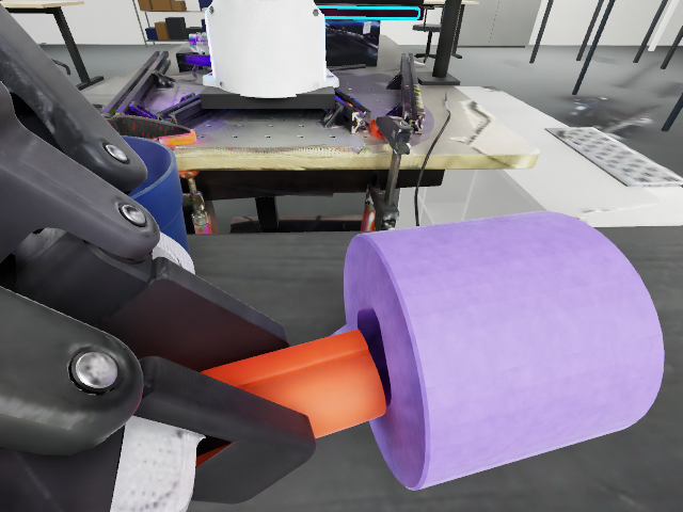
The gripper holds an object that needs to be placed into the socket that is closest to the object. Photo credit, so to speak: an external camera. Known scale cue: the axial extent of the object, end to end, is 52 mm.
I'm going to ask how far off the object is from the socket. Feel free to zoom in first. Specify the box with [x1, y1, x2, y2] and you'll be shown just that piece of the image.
[230, 230, 470, 470]
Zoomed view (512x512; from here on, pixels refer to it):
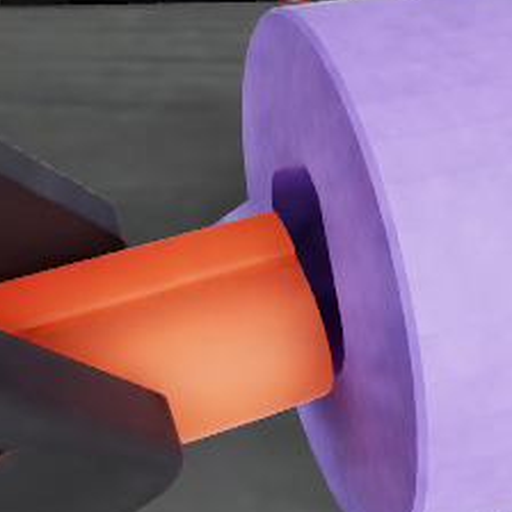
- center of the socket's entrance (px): x=303, y=258
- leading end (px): x=290, y=292
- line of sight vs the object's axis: 74°
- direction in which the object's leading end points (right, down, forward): [0.94, -0.19, 0.28]
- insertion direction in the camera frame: [0.97, -0.14, 0.20]
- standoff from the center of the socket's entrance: 2 mm
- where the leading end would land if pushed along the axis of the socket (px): x=302, y=290
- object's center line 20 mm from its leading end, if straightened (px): x=113, y=330
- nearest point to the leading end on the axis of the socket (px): x=290, y=261
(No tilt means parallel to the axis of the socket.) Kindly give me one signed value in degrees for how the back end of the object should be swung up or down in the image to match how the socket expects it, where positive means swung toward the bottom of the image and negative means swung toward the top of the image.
-4°
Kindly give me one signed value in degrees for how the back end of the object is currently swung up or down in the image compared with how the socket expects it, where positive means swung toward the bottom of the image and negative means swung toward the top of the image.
+4°
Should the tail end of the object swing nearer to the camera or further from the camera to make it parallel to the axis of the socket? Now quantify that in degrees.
further, 4°
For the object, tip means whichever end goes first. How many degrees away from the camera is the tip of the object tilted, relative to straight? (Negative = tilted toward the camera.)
4°
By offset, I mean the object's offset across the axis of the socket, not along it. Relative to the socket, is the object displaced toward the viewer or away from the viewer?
Away from the viewer
